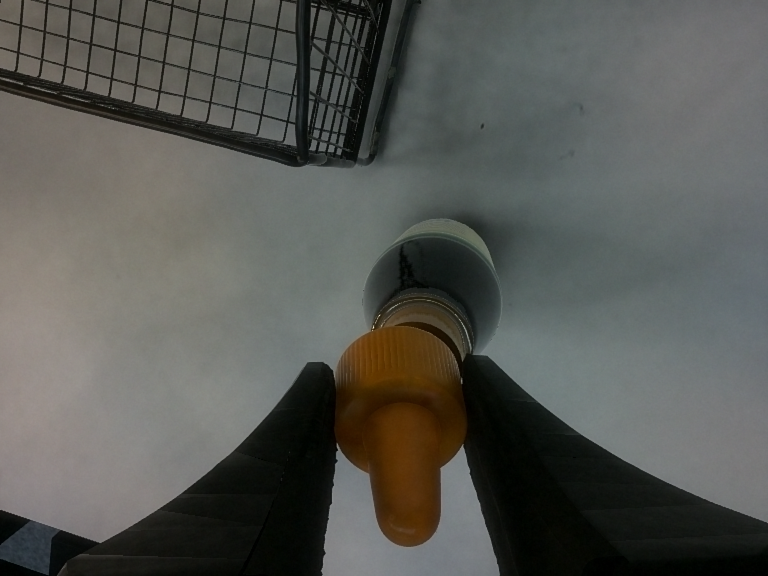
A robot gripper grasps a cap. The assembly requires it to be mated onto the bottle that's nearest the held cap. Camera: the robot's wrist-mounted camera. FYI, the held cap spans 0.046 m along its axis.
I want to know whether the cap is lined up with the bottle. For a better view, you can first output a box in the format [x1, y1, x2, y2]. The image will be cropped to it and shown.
[240, 206, 610, 576]
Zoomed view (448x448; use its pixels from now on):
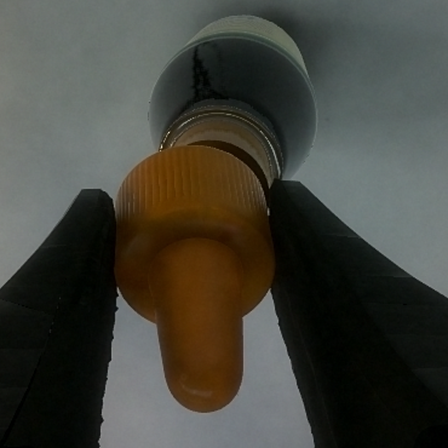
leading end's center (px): (189, 208)
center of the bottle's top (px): (212, 194)
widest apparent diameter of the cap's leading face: 150 px
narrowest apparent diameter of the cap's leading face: 123 px
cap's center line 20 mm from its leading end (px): (195, 274)
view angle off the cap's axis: 36 degrees
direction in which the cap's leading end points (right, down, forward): [-0.03, -0.43, 0.90]
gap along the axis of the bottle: 7.7 mm
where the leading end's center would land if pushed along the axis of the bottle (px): (194, 195)
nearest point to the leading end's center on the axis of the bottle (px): (208, 208)
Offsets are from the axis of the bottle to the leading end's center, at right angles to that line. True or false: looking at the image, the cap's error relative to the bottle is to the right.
False
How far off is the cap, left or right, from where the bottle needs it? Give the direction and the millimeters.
3.7 mm left
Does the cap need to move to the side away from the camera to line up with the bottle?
No
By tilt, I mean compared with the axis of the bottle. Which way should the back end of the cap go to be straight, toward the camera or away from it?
Toward the camera, by 10°.
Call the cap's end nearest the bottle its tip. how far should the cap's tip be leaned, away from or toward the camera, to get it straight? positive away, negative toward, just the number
+10°
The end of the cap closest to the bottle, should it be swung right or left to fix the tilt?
It should be swung right.
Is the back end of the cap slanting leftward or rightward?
It slants rightward.
